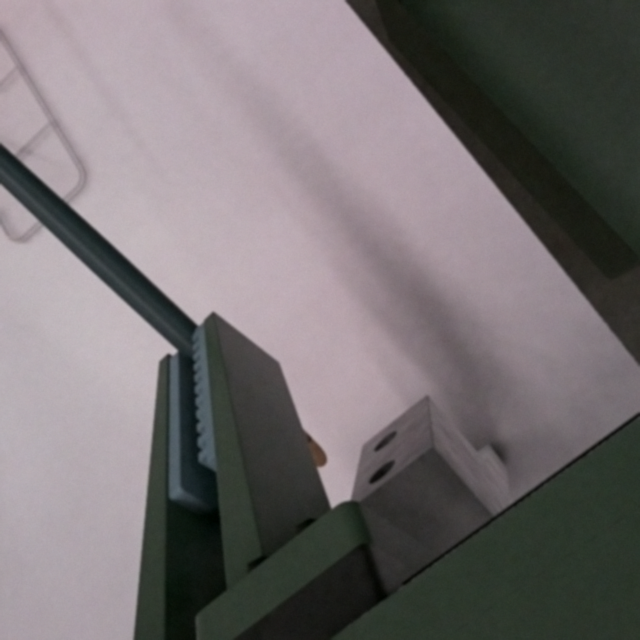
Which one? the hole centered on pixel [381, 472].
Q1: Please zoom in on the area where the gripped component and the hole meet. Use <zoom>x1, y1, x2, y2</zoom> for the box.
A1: <zoom>290, 430, 420, 560</zoom>
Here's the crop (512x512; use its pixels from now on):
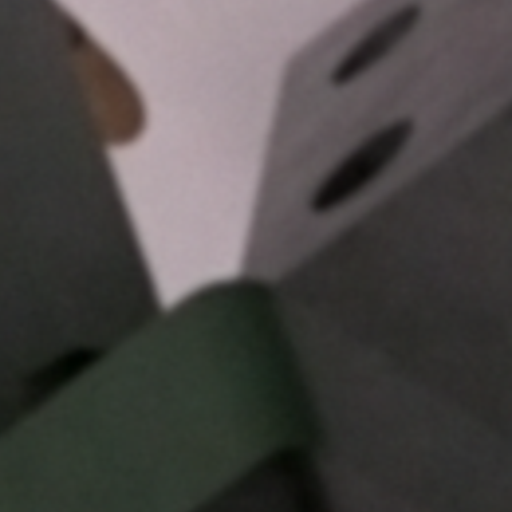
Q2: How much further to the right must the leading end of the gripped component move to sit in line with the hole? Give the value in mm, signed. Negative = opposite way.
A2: 10.6
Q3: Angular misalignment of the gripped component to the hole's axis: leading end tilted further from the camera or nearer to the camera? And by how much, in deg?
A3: 14.3° further
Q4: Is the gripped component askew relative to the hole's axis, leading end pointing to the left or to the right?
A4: Right
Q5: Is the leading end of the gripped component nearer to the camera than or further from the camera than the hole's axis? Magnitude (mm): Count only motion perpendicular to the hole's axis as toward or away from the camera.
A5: 1.2 mm nearer
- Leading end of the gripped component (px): (136, 140)
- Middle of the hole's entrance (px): (362, 165)
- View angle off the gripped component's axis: 64.3°
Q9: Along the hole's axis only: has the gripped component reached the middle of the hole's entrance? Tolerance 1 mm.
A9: No
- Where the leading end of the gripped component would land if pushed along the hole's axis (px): (252, 274)
